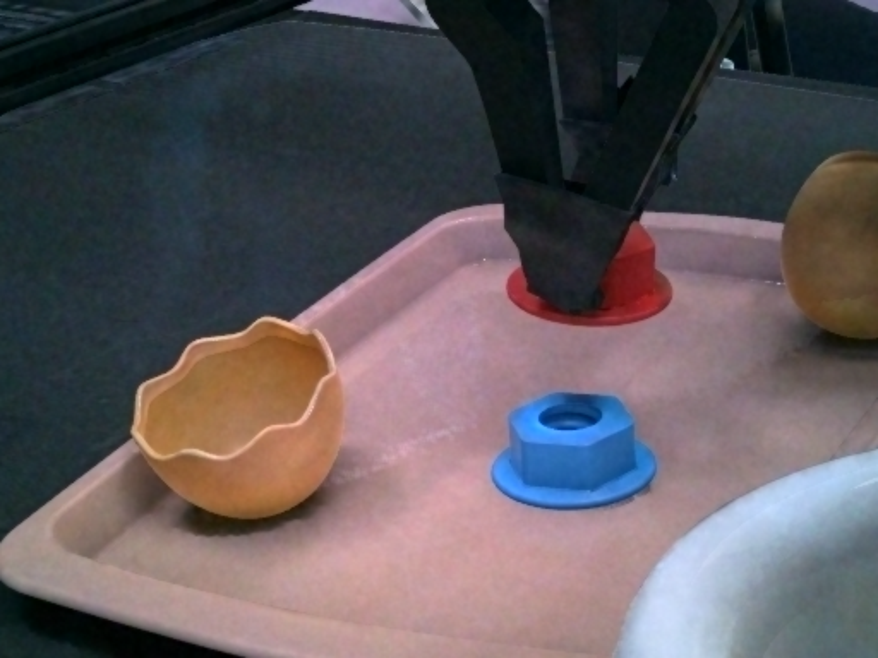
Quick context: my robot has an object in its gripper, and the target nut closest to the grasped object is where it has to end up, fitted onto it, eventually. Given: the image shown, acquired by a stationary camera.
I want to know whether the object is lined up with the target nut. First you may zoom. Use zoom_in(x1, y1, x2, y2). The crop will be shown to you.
zoom_in(450, 210, 770, 530)
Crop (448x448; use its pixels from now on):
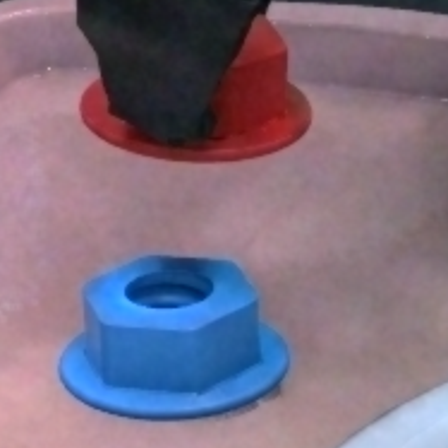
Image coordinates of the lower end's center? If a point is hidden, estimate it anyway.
(195, 117)
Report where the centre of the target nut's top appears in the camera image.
(169, 288)
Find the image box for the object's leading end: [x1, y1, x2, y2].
[78, 71, 311, 166]
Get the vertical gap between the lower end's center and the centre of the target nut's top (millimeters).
21.8
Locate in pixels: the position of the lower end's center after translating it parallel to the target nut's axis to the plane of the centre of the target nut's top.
(203, 251)
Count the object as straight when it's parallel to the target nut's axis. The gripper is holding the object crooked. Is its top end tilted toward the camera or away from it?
toward
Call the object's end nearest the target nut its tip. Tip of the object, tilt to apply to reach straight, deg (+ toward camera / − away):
2°
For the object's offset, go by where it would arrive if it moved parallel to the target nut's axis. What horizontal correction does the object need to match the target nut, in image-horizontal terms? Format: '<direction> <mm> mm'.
left 5.4 mm
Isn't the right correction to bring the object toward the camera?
Yes
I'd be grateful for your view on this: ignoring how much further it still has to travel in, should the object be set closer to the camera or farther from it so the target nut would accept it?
closer
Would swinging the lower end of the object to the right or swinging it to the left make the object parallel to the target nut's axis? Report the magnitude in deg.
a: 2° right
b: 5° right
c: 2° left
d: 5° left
b
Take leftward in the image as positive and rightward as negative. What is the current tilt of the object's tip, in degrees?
5°
